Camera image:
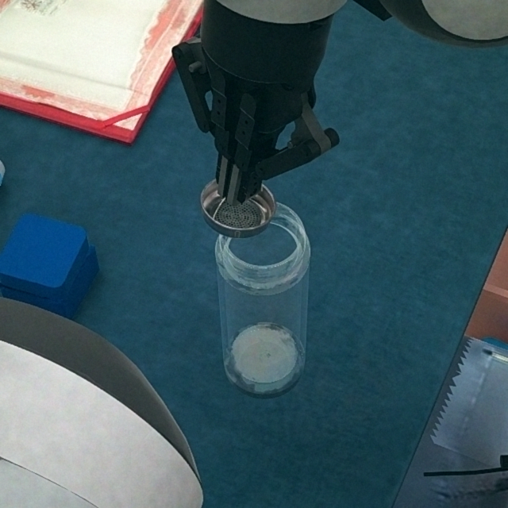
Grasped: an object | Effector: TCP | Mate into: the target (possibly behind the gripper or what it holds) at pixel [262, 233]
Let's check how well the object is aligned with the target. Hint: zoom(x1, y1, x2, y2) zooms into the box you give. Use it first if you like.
zoom(120, 90, 310, 280)
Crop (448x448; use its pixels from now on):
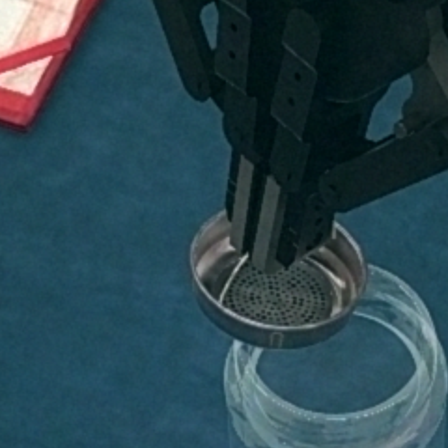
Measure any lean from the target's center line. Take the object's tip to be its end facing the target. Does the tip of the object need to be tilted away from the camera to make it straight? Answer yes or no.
yes
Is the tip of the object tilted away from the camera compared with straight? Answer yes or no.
no
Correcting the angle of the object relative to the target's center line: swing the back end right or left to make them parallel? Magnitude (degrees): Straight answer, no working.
left, 8 degrees
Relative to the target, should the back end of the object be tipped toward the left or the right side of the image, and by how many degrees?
Toward the left side, 8 degrees
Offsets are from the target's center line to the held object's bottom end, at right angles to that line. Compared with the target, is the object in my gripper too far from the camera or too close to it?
It's too far from the camera.
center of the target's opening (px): [335, 338]
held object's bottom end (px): [272, 298]
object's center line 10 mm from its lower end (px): [276, 275]
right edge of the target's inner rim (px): [424, 336]
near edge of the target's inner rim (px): [337, 413]
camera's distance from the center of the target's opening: 83.2 cm
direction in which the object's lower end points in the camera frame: [-0.13, 0.66, 0.74]
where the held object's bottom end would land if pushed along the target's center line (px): [273, 329]
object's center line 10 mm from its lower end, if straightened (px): [271, 278]
